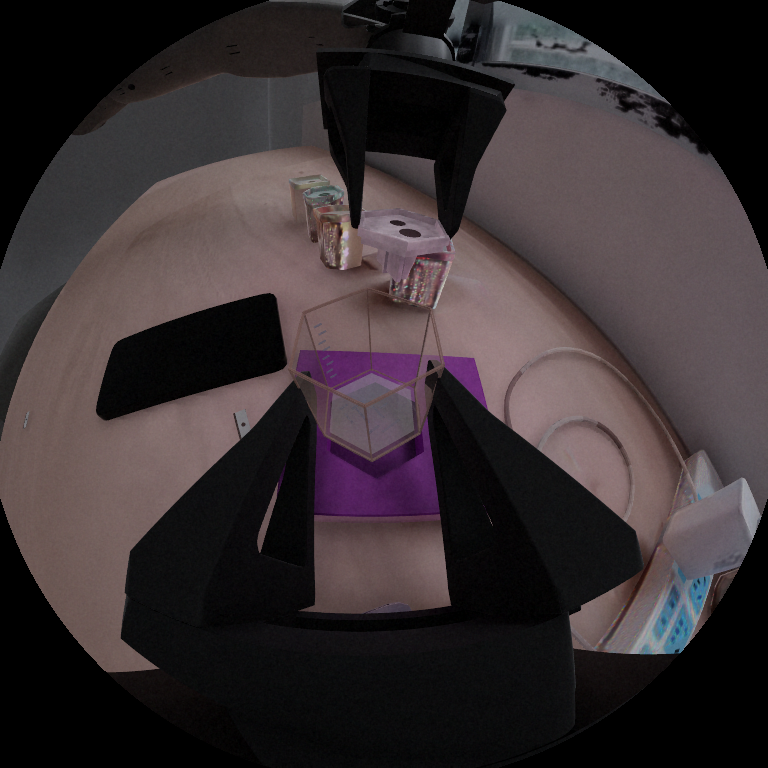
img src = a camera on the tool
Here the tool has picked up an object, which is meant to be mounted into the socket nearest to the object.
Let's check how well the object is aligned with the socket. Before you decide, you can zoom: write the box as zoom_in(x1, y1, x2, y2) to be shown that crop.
zoom_in(260, 310, 470, 520)
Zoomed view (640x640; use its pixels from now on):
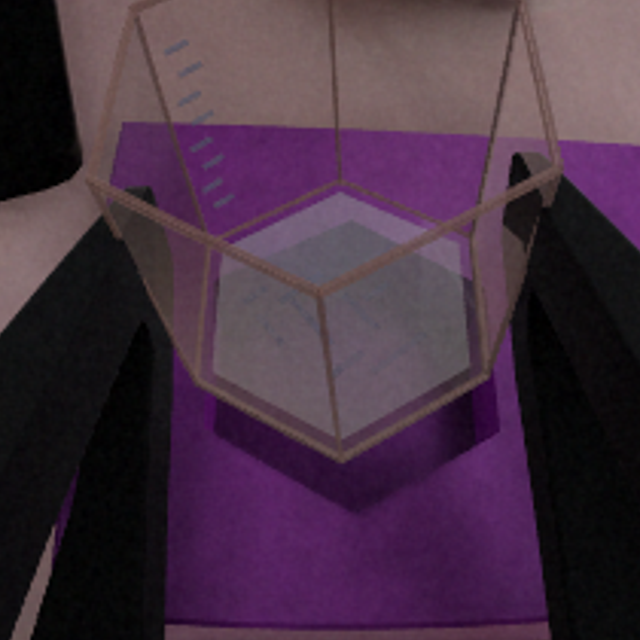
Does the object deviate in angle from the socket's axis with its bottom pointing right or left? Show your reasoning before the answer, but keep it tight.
Bottom at (340, 309)
30 mm back along its center line: (329, 166)
If it were straight, that would be at (358, 170)
The difference has a component of 28.8 px left
At about 9.5 px/mm, that's 28.8 / 9.5 = 3.0 mm
Its upper end leans asin(3.0 / 30) = 6° that way, so its bottom points right
Final answer: Right
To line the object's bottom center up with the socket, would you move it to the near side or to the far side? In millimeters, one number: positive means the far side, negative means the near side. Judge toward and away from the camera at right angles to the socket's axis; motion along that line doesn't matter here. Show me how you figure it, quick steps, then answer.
Bottom at (340, 309), socket at (352, 354)
Gap along the axis ≈ 6.4 mm
Pushed straight in, it lands at (338, 331)
Its miss has a component of 20.6 px to the far side
Scale that way ≈ 6.33 px/mm
Offset = 20.6 / 6.33 = 3.3 mm
Final answer: -3.3
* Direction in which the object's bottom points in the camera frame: [0.00, 0.58, 0.81]
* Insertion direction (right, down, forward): [-0.10, 0.57, 0.81]
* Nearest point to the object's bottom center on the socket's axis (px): (355, 333)
